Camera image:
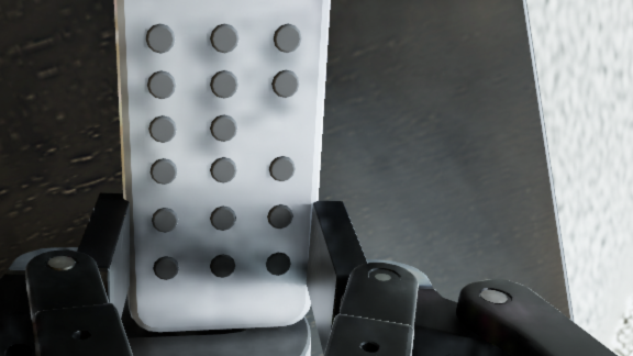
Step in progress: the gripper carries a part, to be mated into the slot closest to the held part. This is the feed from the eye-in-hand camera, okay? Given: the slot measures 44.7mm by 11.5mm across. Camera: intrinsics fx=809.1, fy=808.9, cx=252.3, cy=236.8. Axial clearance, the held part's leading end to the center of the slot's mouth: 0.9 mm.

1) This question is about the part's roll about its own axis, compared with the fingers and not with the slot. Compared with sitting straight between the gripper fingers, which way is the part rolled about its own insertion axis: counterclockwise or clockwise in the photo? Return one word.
counterclockwise

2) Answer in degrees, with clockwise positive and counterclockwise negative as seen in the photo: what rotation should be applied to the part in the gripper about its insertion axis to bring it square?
+5°

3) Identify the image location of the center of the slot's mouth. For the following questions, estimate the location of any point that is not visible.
(155, 326)

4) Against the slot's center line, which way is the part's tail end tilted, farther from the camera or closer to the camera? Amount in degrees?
closer, 4°

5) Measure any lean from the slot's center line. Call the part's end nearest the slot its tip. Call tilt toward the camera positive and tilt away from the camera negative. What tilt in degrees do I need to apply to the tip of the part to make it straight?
+4°

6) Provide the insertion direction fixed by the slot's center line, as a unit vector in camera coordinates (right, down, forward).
[-0.02, 0.93, 0.35]

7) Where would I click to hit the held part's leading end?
(220, 321)

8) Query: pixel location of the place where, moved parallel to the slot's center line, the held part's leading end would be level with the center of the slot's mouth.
(220, 325)

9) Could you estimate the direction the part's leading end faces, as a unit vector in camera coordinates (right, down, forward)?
[-0.02, 0.91, 0.42]

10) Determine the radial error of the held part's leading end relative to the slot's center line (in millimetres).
15.9 mm
